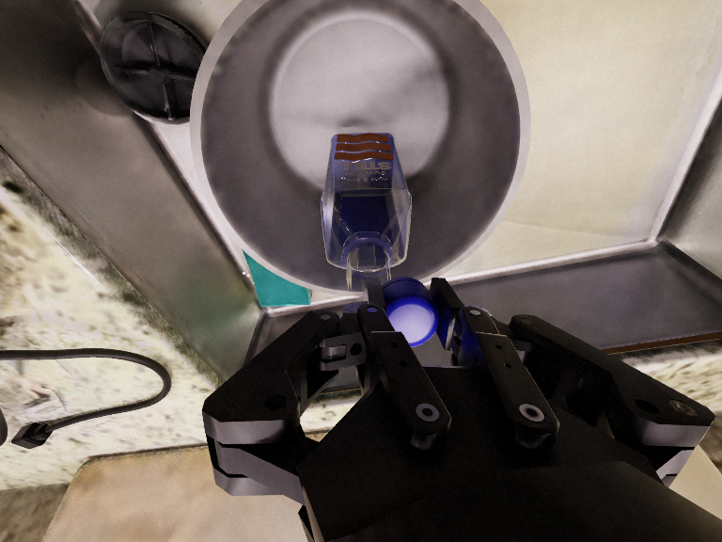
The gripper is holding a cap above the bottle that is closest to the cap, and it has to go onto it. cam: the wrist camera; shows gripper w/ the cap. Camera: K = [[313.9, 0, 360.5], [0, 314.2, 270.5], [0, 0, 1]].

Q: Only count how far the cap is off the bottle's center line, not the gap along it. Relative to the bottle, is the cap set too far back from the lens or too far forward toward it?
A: Too far back from the lens, 10.8 mm.

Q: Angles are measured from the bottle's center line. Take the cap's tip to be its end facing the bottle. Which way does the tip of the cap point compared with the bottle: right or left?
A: Left

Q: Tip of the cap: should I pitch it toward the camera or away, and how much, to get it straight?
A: Toward, 18.1°

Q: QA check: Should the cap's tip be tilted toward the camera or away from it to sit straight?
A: The tip should be tilted 18.1° toward the camera.

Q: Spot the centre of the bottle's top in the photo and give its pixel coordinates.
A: (369, 282)

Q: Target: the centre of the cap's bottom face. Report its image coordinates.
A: (402, 302)

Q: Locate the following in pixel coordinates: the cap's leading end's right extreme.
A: (430, 299)

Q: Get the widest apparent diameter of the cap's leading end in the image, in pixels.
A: 57 px

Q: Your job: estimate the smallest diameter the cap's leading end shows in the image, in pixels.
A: 50 px

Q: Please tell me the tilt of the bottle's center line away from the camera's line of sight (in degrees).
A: 42.1 deg

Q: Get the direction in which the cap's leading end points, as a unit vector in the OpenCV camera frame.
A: [-0.03, -0.37, 0.93]

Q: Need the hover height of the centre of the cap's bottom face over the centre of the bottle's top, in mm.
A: 7.8 mm

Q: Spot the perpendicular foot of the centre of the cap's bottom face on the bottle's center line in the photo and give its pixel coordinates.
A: (369, 292)

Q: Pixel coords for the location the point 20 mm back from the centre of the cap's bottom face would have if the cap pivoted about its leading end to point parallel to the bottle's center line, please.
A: (406, 331)

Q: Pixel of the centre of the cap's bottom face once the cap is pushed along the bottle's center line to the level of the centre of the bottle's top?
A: (400, 293)

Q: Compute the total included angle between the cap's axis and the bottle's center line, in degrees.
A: 18.4 deg
